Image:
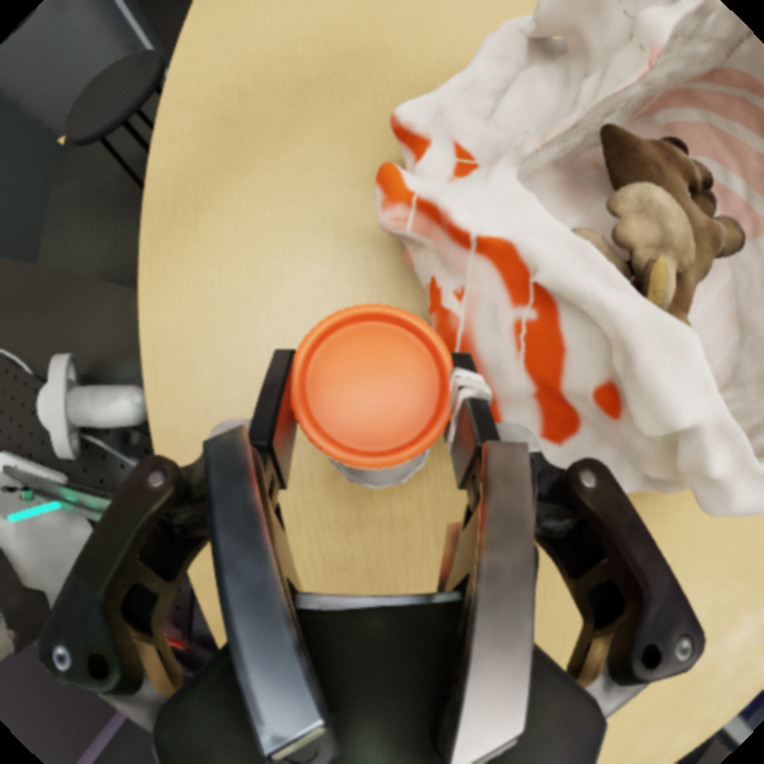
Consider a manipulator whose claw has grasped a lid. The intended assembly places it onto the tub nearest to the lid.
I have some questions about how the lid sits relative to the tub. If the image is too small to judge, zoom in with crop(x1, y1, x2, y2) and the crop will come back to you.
crop(190, 230, 520, 560)
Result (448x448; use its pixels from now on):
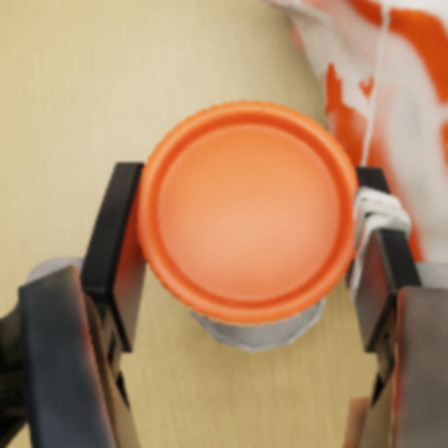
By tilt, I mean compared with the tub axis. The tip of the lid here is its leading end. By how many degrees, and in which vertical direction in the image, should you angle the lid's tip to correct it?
14° up
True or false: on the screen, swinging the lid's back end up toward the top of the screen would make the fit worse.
True
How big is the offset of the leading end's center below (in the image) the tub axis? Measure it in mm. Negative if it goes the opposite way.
-19.6
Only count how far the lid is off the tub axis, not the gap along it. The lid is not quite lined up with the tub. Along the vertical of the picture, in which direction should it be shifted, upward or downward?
Downward
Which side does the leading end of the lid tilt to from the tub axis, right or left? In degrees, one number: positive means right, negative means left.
-2
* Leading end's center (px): [248, 215]
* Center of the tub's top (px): [256, 279]
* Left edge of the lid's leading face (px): [139, 214]
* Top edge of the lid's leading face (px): [248, 114]
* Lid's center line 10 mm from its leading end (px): [249, 204]
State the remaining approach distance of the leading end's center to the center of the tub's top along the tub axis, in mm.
Can't tell exactly when looking along the axis: roughly 25 to 40 mm. A look from the side would settle it.
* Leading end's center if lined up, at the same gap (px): [257, 298]
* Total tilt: 14 deg
